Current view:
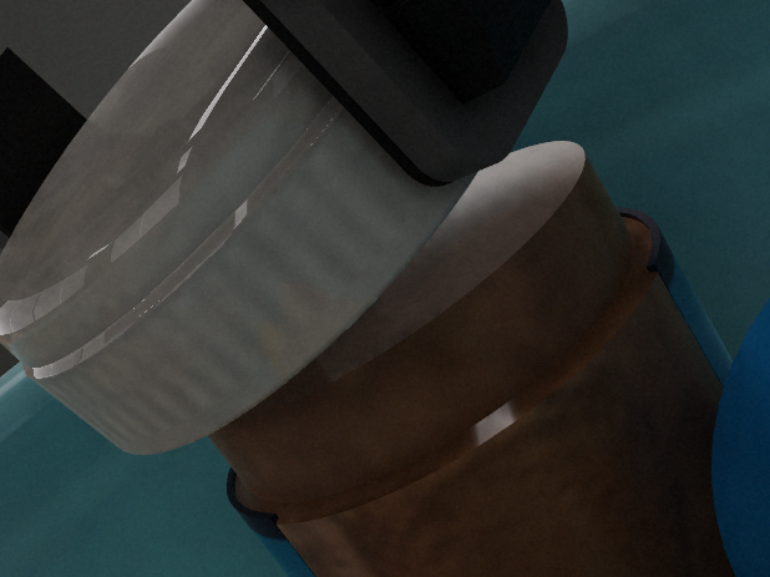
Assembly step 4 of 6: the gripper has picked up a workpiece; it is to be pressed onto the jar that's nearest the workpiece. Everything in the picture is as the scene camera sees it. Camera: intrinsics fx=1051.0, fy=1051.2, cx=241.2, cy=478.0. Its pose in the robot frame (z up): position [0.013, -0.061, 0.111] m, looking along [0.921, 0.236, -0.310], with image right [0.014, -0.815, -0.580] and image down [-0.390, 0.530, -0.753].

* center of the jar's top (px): [372, 279]
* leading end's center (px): [296, 233]
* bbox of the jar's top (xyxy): [190, 141, 587, 424]
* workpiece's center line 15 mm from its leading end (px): [210, 149]
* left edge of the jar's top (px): [188, 408]
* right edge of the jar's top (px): [572, 140]
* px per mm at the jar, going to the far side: 1.7
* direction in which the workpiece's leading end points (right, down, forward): [0.71, 0.58, 0.40]
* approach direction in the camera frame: [0.58, 0.75, 0.31]
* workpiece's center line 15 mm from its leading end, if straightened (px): [226, 131]
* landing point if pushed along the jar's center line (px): [351, 314]
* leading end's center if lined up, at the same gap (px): [321, 202]
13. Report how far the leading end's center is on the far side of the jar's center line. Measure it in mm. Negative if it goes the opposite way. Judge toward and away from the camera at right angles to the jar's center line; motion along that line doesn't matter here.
-8.7
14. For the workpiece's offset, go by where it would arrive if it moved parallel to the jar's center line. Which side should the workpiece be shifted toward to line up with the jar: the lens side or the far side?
the far side
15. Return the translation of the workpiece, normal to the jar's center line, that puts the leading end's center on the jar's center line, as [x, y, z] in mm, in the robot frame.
[9.0, -4.4, 0.0]
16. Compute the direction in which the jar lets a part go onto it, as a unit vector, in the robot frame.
[0.00, 0.00, -1.00]
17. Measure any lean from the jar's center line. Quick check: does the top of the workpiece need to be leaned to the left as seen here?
No.
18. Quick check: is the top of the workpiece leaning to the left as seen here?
Yes.
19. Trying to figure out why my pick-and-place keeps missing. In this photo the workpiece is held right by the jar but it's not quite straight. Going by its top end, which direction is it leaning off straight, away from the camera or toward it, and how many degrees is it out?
Toward the camera, 8°
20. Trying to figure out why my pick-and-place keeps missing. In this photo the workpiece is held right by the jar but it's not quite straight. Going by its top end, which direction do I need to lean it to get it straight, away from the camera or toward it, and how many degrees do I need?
Away from the camera, 8°
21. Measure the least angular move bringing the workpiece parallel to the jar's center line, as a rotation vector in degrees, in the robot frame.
[10, 9, 0]
